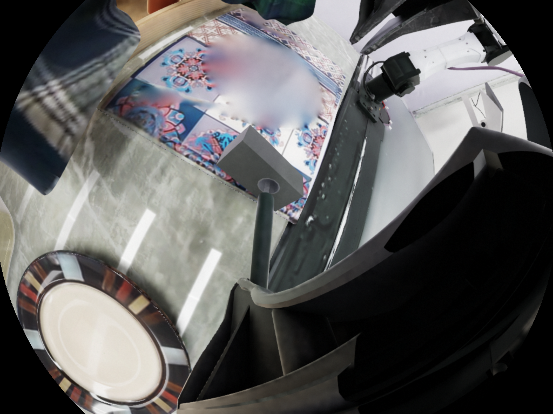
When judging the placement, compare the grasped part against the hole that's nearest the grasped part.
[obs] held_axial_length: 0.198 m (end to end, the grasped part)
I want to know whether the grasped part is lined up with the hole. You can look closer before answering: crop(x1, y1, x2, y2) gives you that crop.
crop(230, 150, 330, 250)
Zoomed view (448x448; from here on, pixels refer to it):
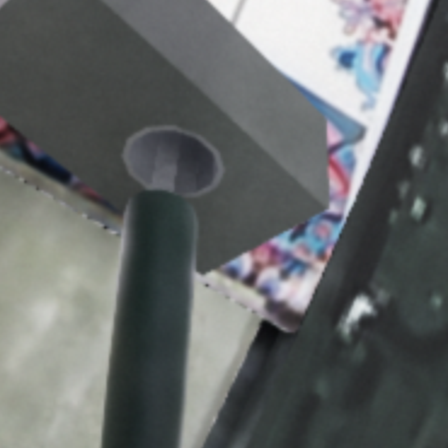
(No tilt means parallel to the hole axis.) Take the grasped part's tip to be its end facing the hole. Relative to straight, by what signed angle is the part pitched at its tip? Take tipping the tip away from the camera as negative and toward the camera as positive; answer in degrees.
-7.7°
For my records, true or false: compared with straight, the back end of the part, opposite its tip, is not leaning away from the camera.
True
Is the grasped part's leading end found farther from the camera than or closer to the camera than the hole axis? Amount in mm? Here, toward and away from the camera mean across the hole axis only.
0 mm
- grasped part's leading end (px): (163,205)
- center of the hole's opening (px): (173,162)
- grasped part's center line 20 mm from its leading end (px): (156,279)
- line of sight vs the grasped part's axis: 37.1°
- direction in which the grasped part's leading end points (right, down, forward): [0.02, -0.65, 0.76]
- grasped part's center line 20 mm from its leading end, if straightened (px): (149,289)
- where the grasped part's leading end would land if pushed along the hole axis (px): (170,160)
